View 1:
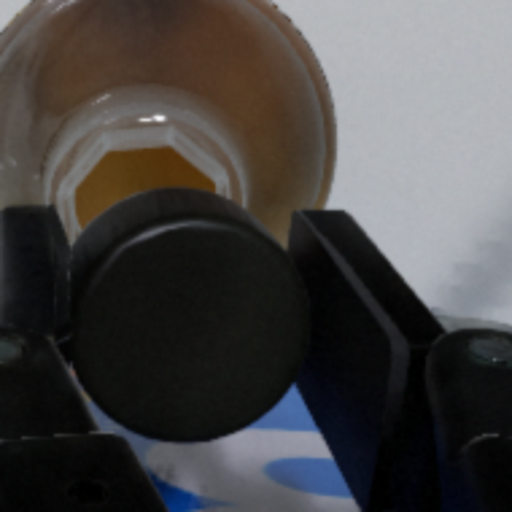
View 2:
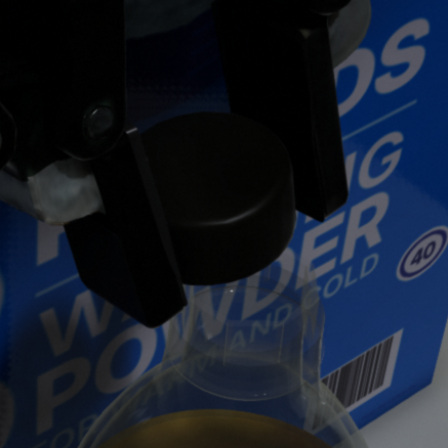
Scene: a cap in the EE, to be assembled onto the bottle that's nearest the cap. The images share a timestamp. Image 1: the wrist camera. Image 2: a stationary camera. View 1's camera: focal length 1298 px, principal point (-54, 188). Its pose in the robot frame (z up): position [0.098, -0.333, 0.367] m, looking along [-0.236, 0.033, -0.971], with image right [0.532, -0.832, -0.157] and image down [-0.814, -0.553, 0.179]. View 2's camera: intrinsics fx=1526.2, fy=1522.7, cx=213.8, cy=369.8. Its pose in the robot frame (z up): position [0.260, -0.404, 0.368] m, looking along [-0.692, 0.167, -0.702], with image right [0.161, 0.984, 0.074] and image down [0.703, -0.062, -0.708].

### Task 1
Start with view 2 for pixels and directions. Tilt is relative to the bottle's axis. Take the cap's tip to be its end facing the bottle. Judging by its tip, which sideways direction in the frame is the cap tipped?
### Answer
Right

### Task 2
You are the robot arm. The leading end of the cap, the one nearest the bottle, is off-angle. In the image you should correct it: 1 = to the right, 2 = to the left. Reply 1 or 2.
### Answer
2

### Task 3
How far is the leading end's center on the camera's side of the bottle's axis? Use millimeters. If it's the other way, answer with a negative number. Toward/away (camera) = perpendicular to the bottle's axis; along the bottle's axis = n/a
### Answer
-3.0

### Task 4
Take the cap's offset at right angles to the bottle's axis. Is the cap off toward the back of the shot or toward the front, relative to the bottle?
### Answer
Toward the back

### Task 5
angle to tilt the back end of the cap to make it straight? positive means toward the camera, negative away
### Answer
-6°

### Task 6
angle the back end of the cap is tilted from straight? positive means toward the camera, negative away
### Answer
+6°

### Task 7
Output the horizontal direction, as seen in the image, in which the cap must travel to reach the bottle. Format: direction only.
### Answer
right

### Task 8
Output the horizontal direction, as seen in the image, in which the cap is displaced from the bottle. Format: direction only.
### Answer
left
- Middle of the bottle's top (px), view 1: (145, 223)
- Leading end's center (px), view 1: (171, 300)
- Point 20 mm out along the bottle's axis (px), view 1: (144, 257)
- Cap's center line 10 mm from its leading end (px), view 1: (186, 324)
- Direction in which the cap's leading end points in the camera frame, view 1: [-0.01, -0.21, 0.98]
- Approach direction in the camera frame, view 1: [0.16, -0.18, 0.97]
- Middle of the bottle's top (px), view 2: (250, 280)
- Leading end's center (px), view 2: (208, 223)
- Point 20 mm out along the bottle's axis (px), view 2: (261, 189)
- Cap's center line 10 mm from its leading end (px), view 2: (203, 179)
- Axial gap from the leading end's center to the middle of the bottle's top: 9.3 mm
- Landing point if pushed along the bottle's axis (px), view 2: (204, 264)
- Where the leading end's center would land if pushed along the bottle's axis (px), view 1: (170, 282)

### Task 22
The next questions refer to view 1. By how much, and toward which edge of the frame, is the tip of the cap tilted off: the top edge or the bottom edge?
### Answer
2° toward the top edge

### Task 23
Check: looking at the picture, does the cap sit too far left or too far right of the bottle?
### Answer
Too far right
